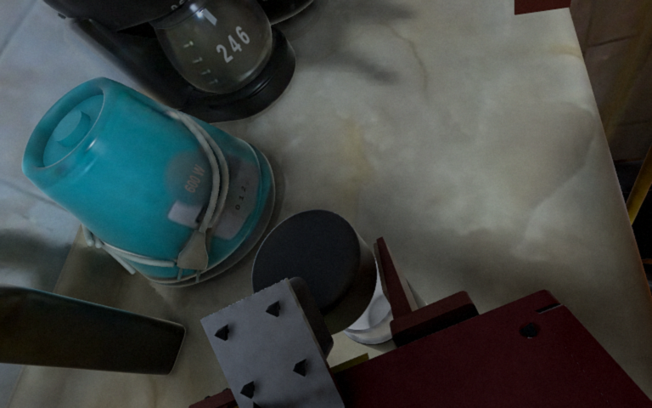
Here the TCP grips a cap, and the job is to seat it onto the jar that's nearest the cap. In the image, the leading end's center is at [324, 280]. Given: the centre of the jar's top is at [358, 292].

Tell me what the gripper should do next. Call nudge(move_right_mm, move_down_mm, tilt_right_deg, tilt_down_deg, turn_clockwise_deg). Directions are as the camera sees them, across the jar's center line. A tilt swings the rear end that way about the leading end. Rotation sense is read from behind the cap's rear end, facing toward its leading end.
nudge(4.3, -2.4, 2, 5, 0)
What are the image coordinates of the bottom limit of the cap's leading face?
[322, 337]
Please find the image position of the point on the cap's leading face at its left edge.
[277, 286]
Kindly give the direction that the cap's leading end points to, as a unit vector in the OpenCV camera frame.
[0.43, 0.51, 0.75]
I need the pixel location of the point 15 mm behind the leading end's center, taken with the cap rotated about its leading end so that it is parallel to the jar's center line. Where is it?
[310, 270]
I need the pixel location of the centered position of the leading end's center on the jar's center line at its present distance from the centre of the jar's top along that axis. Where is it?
[333, 273]
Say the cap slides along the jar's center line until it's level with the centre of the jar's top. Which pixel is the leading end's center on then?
[351, 297]
